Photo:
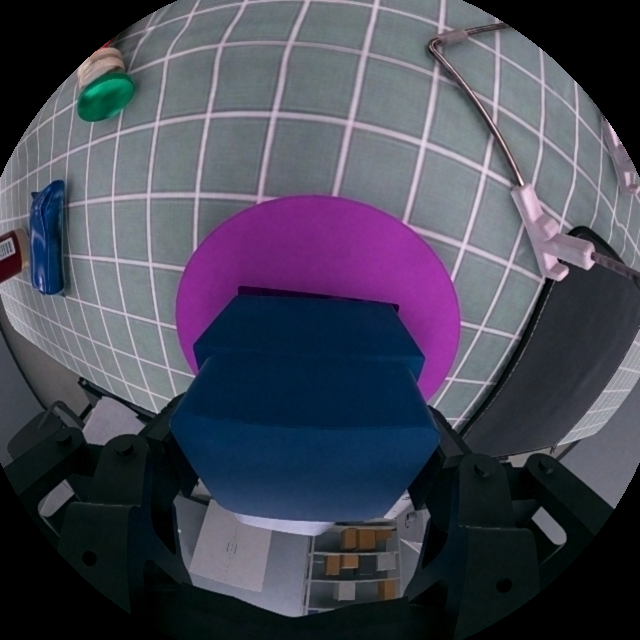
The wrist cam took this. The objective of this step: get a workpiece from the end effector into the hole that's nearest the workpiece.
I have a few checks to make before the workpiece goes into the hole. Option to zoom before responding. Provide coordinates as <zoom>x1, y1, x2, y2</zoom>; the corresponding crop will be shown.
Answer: <zoom>110, 240, 500, 630</zoom>
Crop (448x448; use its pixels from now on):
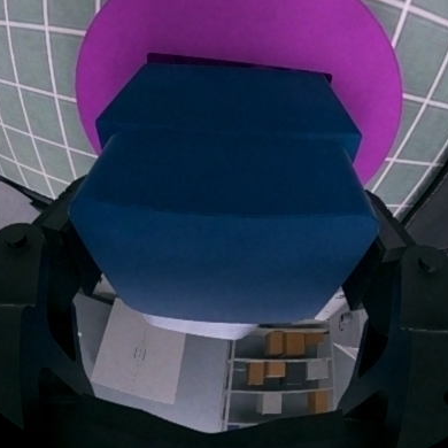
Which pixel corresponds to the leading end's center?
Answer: (228, 143)
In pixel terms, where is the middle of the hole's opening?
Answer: (231, 138)
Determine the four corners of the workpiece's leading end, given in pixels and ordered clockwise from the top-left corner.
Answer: (142, 62), (323, 72), (294, 199), (159, 192)
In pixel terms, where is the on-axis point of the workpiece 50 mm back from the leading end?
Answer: (222, 256)
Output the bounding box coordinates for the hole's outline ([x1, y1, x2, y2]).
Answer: [146, 52, 333, 197]
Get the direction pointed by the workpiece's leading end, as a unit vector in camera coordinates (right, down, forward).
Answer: [0.00, -0.43, 0.90]
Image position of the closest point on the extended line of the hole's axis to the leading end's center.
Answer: (230, 145)
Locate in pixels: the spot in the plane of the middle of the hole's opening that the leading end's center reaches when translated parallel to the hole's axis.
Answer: (230, 136)
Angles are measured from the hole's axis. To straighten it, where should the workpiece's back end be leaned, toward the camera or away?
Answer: It should be leaned away from the camera.
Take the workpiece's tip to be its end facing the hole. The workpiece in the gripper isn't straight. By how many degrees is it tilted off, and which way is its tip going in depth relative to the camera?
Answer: 4°, tip away from the camera
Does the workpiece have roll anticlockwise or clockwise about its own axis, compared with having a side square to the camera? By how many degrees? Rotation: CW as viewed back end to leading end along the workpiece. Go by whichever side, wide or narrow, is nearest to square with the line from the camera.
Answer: anticlockwise, 1°
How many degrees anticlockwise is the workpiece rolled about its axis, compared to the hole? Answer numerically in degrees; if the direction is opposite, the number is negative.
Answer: 2
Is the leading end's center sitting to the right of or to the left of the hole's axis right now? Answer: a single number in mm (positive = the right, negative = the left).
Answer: -1
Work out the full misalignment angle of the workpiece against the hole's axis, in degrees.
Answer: 5°
